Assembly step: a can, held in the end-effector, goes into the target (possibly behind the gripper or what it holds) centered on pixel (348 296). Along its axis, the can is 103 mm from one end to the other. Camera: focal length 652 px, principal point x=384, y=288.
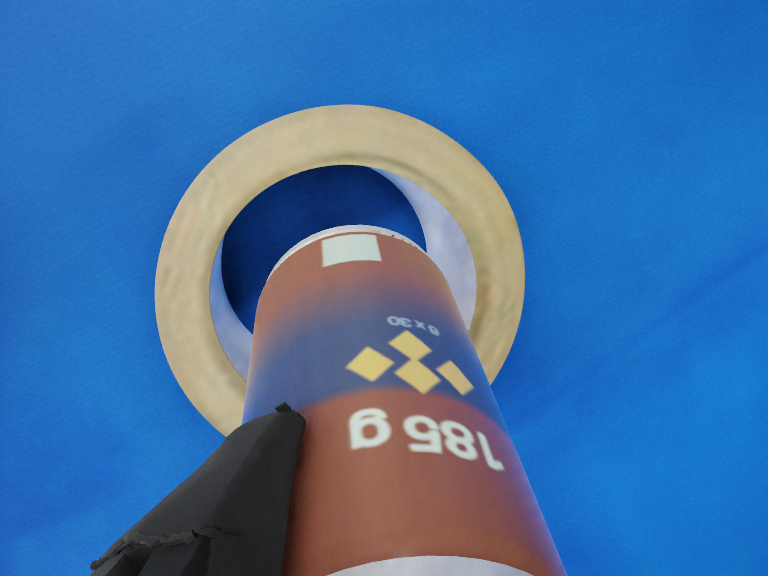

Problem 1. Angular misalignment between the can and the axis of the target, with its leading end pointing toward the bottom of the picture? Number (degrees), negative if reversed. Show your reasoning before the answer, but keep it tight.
Leading end at x=354, y=310
50 mm back along its center line: x=371, y=435
If it were straight, that would be at x=395, y=374
The difference has a component of 63.3 px toward the bottom of the picture
At about 4.67 px/mm, that's 63.3 / 4.67 = 13.6 mm
Its tail end leans asin(13.6 / 50) = 16° that way, so its leading end points toward the top of the picture
So: -16
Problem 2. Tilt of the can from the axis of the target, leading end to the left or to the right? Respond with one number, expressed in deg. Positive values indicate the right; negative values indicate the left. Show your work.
Leading end at x=354, y=310
50 mm back along its center line: x=371, y=435
If it were straight, that would be at x=395, y=374
The difference has a component of 21.5 px to the left
At about 4.91 px/mm, that's 21.5 / 4.91 = 4.4 mm
Its tail end leans asin(4.4 / 50) = 5° that way, so its leading end points to the right
So: 5
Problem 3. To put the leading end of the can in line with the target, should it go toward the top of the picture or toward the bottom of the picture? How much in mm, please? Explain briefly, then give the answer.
Leading end at x=354, y=310, target at x=348, y=296
Gap along the axis ≈ 11.9 mm
Pushed straight in, it lands at x=348, y=300
Its miss has a component of 4.0 px toward the bottom of the picture
Scale that way ≈ 3.38 px/mm
Offset = 4.0 / 3.38 = 1.2 mm
So: 1.2 mm up
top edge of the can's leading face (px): x=355, y=224
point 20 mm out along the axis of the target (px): x=360, y=314
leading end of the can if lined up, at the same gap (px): x=355, y=306
